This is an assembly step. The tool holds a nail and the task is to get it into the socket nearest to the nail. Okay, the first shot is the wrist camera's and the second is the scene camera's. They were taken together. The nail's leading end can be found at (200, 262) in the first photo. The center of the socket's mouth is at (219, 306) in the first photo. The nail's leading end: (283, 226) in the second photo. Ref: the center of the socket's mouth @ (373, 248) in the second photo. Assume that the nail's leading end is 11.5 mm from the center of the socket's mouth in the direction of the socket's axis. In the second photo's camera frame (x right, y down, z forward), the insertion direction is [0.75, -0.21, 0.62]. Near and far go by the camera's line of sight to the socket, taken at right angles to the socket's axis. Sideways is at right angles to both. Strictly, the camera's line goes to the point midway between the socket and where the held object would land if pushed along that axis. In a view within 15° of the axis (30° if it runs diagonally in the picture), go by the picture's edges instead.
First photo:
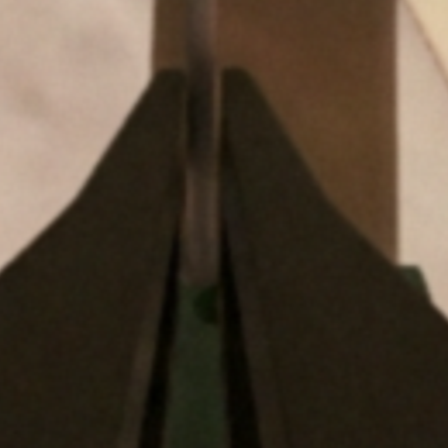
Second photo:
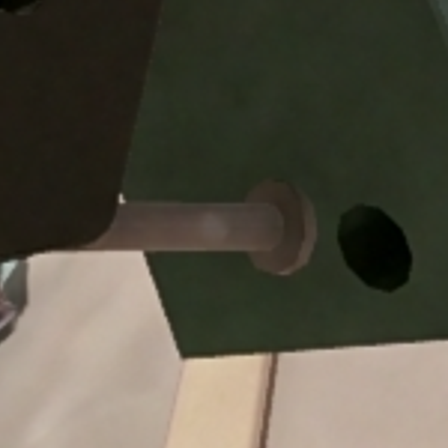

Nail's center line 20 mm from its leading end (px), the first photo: (200, 163)
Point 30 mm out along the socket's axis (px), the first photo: (224, 112)
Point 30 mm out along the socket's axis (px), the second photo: (104, 399)
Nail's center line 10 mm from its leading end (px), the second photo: (182, 226)
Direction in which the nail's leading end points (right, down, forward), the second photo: [0.81, 0.11, 0.58]
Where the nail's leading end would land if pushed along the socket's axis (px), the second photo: (376, 178)
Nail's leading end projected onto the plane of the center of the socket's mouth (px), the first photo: (199, 336)
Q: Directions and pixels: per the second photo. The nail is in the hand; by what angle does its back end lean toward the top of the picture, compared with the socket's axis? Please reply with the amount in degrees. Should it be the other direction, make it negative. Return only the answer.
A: 18
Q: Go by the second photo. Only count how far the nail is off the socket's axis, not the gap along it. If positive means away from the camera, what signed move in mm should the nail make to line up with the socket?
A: +4.2 mm
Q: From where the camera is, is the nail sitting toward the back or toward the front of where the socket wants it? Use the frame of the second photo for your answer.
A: front
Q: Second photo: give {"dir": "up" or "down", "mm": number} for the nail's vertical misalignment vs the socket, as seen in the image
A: {"dir": "up", "mm": 4.7}
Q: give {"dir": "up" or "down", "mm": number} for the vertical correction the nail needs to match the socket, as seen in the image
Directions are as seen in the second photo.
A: {"dir": "down", "mm": 4.7}
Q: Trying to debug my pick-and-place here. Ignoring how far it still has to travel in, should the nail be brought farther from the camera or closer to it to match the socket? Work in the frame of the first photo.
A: Farther
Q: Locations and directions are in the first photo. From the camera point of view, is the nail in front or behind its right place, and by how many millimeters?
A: In front, 5.7 mm
